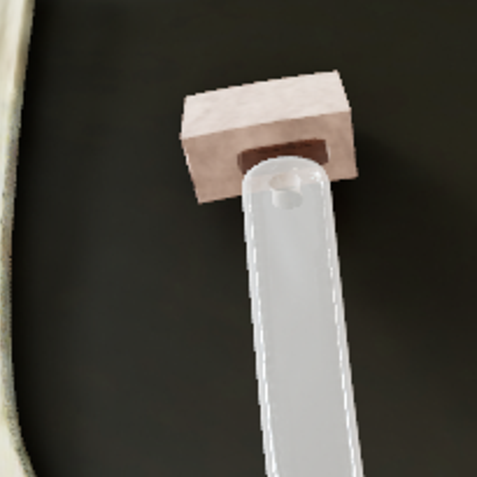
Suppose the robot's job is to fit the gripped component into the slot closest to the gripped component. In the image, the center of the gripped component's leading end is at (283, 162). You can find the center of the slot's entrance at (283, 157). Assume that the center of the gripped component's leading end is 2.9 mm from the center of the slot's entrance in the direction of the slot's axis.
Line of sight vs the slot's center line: 27°
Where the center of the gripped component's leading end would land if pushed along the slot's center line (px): (282, 157)

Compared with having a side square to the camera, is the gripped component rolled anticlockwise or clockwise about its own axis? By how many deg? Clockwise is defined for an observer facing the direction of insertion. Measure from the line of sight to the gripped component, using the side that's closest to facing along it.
0°

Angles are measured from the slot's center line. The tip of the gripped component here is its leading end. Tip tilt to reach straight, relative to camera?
11° away from the camera.

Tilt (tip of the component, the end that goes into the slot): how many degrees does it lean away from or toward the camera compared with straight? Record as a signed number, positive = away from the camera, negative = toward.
-11°

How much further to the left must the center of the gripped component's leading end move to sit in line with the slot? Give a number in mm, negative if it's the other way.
-0.2

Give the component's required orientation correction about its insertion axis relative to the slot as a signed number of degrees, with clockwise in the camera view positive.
-3°
